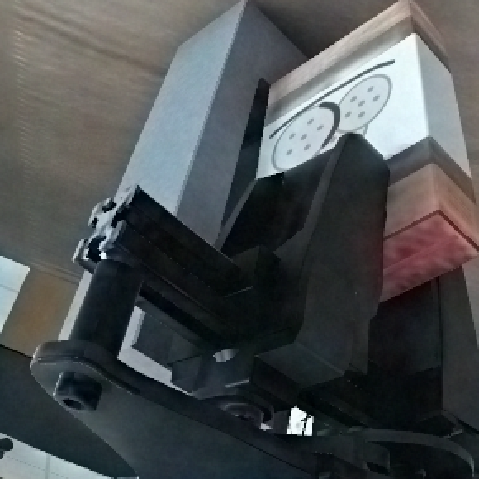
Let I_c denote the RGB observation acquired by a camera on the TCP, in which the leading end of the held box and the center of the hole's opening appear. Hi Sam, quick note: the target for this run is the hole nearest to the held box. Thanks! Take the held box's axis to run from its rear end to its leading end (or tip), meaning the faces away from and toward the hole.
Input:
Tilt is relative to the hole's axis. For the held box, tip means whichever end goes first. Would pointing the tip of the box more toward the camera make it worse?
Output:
Yes

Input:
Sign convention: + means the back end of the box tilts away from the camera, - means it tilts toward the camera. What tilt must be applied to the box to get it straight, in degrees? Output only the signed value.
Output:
-4

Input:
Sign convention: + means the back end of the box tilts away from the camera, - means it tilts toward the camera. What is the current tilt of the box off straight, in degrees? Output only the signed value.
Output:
+4

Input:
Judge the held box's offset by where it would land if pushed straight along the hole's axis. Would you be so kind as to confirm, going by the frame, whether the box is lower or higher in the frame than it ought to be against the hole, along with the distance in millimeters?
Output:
Lower, 2.5 mm

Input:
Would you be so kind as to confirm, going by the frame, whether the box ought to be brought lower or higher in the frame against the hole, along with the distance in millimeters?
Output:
Higher, 2.5 mm
